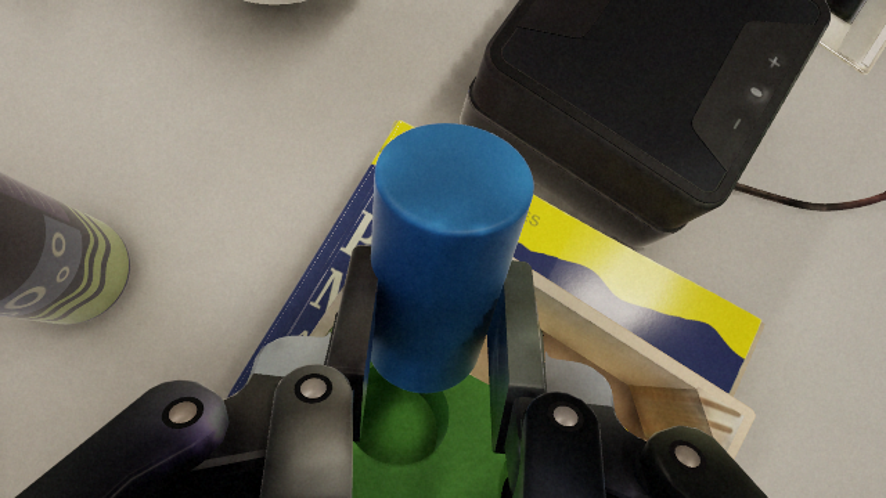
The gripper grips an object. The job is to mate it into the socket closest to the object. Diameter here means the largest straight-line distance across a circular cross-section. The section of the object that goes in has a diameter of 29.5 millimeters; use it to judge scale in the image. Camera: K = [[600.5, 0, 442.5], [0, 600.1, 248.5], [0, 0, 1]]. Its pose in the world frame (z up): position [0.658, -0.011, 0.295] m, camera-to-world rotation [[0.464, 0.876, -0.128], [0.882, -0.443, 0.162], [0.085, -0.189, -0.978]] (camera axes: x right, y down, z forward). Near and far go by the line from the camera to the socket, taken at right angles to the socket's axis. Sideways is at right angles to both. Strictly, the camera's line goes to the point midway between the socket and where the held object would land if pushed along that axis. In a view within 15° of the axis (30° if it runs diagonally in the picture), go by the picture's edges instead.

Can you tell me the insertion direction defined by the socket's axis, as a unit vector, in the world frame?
[0.31, -0.37, -0.88]
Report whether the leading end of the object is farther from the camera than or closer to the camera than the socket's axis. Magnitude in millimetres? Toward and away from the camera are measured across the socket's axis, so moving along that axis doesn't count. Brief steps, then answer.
Leading end at (423, 342), socket at (397, 411)
Gap along the axis ≈ 25.9 mm
Pushed straight in, it lands at (402, 385)
Its miss has a component of 24.9 px farther from the camera
Scale that way ≈ 3.25 px/mm
Offset = 24.9 / 3.25 = 7.7 mm
Answer: farther, 7.7 mm
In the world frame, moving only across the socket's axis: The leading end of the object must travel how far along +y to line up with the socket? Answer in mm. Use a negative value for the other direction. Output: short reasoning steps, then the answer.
Move right ≈ 2.0 mm, along [0.81, 0.58, 0.04]
Move farther from the camera ≈ -7.7 mm, along [-0.50, 0.72, -0.48]
y: 2.0 × 0.58 + -7.7 × 0.72 = -4.4 mm
Answer: -4.4
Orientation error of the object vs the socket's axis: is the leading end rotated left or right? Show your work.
Leading end at (423, 342)
50 mm back along its center line: (448, 207)
If it were straight, that would be at (484, 217)
The difference has a component of 37.2 px left
At about 5.18 px/mm, that's 37.2 / 5.18 = 7.2 mm
Its back end leans asin(7.2 / 50) = 8° that way, so its leading end points right
Answer: right
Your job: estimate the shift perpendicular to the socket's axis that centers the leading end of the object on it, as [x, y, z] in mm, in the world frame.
[5.5, -4.4, 3.8]
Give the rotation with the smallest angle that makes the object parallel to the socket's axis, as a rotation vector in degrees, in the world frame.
[-5, 5, -4]
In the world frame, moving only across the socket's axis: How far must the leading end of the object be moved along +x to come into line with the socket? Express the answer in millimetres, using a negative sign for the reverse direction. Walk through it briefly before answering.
Move right ≈ 2.0 mm, along [0.81, 0.58, 0.04]
Move farther from the camera ≈ -7.7 mm, along [-0.50, 0.72, -0.48]
x: 2.0 × 0.81 + -7.7 × -0.5 = 5.5 mm
Answer: 5.5
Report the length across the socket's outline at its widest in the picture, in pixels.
106 px
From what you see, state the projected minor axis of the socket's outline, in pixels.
101 px
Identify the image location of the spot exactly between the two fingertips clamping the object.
(437, 287)
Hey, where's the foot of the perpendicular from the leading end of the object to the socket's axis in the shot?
(419, 369)
